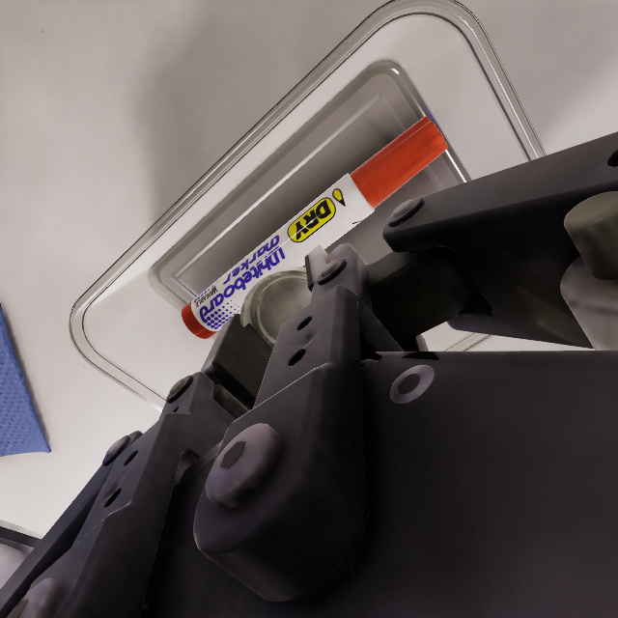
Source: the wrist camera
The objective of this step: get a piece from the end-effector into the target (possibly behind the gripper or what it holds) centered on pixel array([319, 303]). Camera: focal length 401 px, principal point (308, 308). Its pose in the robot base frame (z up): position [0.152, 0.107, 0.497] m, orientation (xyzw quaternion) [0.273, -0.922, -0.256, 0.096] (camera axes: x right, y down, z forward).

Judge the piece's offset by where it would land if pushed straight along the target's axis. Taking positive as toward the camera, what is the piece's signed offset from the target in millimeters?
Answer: +1 mm
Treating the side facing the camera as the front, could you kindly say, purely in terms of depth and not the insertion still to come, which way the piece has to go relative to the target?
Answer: Toward the back
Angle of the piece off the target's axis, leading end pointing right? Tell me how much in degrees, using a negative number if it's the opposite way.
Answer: 2.9
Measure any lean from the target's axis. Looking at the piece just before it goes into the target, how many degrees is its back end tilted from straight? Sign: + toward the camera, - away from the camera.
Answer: +16.0°
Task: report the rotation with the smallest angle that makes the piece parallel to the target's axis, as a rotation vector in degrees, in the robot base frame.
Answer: [-11, -12, 0]
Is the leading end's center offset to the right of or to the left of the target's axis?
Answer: left
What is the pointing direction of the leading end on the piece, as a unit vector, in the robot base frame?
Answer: [-0.20, 0.19, -0.96]
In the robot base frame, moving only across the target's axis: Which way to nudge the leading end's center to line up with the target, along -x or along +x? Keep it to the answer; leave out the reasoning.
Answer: -x
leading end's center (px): (294, 312)
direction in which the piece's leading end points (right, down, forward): [0.03, -0.27, 0.96]
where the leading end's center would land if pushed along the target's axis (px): (294, 302)
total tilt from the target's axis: 16.3°
